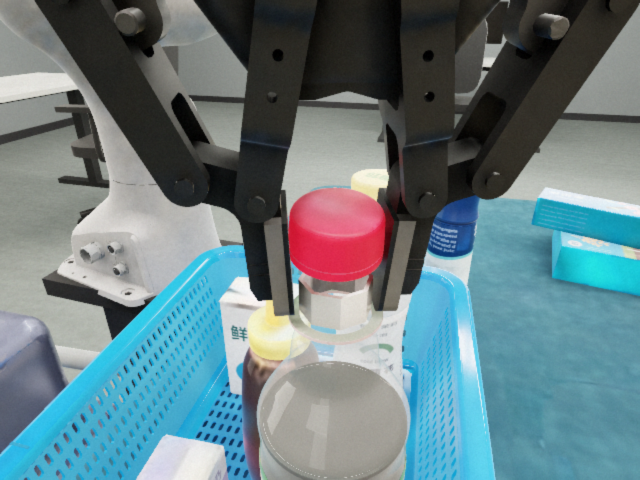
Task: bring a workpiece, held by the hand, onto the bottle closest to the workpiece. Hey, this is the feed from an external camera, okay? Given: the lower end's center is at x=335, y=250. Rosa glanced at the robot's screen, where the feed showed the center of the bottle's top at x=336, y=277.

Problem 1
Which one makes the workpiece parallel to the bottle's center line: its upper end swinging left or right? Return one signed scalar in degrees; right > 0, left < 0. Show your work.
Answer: Lower end at x=335, y=250
10 mm back along its center line: x=336, y=225
If it were straight, that would be at x=335, y=222
The difference has a component of 1.0 px right
At about 3.2 px/mm, that's 1.0 / 3.2 = 0.3 mm
Its upper end leans asin(0.3 / 10) = 2° that way, so its lower end points left
Answer: -2
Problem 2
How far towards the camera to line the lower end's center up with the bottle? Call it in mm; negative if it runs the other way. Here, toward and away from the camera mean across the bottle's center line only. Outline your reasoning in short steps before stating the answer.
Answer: Lower end at x=335, y=250, bottle at x=336, y=277
Gap along the axis ≈ 10.2 mm
Pushed straight on, it lands at x=334, y=277
Its miss has a component of 0.3 px away from the camera
Scale that way ≈ 1.58 px/mm
Offset = 0.3 / 1.58 = 0.2 mm
Answer: 0.2
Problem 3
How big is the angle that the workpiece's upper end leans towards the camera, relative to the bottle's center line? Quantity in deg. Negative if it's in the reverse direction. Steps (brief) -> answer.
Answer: If it were straight, the workpiece would be seen about 62° from end-on
It's seen about 51° from end-on
Its upper end leans 62 - 51 = 11° towards the camera, so its lower end points away from the camera
Answer: 11
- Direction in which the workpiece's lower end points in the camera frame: [-0.02, 0.79, 0.61]
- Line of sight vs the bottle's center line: 58°
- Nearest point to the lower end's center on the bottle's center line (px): x=336, y=250
